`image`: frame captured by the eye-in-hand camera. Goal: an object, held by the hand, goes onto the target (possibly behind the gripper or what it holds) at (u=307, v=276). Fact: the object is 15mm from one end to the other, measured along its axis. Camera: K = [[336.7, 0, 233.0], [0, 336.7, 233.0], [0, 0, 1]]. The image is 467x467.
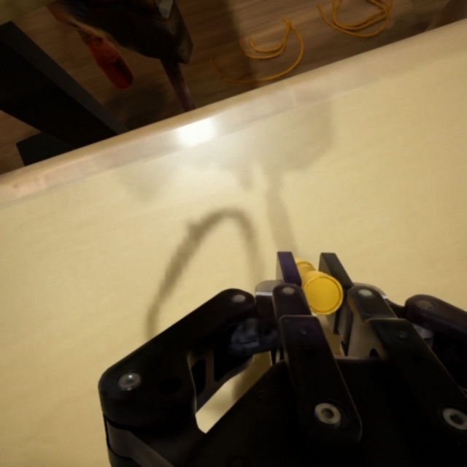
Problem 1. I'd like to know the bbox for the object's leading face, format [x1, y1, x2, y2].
[296, 270, 333, 307]
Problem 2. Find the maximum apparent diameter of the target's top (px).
22 px
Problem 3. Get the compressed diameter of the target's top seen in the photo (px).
21 px
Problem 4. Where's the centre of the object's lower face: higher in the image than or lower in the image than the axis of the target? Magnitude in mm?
lower, 0.6 mm
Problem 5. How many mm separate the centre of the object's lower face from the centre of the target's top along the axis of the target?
Hard to tell when looking along the axis: roughly 35 to 55 mm. A look from the side would settle it.
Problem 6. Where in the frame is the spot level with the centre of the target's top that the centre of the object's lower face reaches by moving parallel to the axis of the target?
[299, 277]
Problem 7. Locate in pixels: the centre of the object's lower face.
[314, 288]
